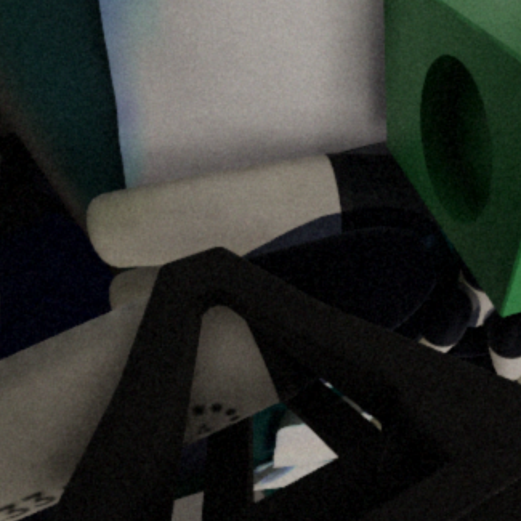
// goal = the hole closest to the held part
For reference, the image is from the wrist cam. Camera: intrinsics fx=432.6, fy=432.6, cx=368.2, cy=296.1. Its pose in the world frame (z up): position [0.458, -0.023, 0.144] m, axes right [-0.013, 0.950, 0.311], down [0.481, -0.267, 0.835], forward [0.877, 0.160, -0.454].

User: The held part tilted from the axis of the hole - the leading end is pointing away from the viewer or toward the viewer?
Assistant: away
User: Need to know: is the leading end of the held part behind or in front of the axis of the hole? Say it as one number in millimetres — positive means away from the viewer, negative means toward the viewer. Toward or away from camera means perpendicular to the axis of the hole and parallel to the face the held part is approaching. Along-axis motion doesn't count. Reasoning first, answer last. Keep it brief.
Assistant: Leading end at (431, 254), hole at (450, 145)
Gap along the axis ≈ 6.9 mm
Pushed straight in, it lands at (453, 248)
Its miss has a component of 19.0 px away from the viewer
Scale that way ≈ 1.46 px/mm
Offset = 19.0 / 1.46 = 13.0 mm
Answer: 13.0
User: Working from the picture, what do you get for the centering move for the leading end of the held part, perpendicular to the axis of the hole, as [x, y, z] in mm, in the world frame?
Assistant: [-26.6, 0.0, -13.5]
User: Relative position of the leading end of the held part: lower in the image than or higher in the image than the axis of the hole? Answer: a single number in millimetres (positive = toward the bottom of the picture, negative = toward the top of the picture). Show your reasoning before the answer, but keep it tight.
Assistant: Leading end at (431, 254), hole at (450, 145)
Gap along the axis ≈ 6.9 mm
Pushed straight in, it lands at (453, 248)
Its miss has a component of 99.7 px toward the bottom of the picture
Scale that way ≈ 3.72 px/mm
Offset = 99.7 / 3.72 = 26.8 mm
Answer: 26.8
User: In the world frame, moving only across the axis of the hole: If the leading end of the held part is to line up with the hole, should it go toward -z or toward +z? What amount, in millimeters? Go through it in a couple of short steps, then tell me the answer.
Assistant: Move toward the bottom of the picture ≈ -26.8 mm, along [0.60, 0.00, 0.80]
Move away from the viewer ≈ -13.1 mm, along [0.80, 0.00, -0.60]
z: -26.8 × 0.8 + -13.1 × -0.6 = -13.6 mm
Answer: -z, 13.6 mm
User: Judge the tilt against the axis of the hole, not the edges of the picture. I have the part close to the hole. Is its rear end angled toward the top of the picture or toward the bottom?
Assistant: Bottom
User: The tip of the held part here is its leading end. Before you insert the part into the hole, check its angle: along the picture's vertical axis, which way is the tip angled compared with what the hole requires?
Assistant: Up
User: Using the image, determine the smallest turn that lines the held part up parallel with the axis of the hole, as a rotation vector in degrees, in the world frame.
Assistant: [12, 0, 5]
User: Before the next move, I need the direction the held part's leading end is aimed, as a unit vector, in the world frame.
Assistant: [0.08, 0.98, -0.21]
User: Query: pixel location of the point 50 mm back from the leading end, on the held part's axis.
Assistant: (270, 325)
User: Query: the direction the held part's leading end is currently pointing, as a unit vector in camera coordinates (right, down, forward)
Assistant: [0.86, -0.39, 0.32]
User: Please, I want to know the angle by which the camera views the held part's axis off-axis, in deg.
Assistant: 62 deg
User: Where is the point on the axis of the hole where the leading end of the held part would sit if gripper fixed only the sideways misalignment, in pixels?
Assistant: (425, 151)
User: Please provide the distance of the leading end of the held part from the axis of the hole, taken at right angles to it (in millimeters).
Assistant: 29.8 mm
